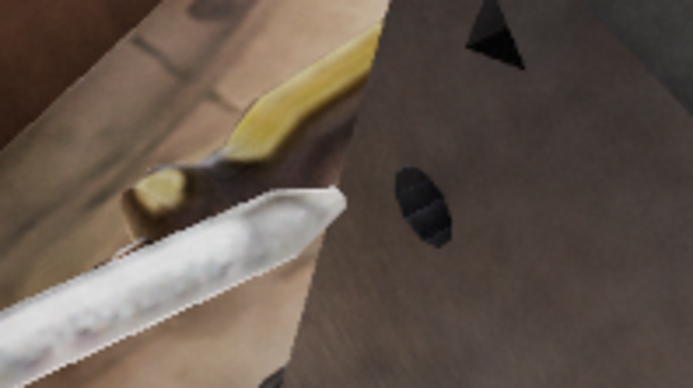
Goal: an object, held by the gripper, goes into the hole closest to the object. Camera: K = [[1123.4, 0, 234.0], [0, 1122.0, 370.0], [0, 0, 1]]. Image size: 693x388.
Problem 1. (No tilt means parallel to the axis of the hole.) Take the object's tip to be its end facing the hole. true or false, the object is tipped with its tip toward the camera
false

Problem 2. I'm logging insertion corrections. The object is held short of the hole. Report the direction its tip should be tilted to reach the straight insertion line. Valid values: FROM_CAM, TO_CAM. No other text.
TO_CAM

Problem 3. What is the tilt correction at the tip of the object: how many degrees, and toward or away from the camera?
3.1° toward the camera

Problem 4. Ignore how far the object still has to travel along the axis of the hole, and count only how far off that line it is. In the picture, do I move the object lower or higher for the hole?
Move it lower in the picture.

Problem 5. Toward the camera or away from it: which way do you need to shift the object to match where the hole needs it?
Away

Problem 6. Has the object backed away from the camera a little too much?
No

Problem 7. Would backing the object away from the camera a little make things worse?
No

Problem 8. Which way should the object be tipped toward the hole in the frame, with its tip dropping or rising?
rising

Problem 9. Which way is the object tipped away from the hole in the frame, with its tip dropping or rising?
dropping
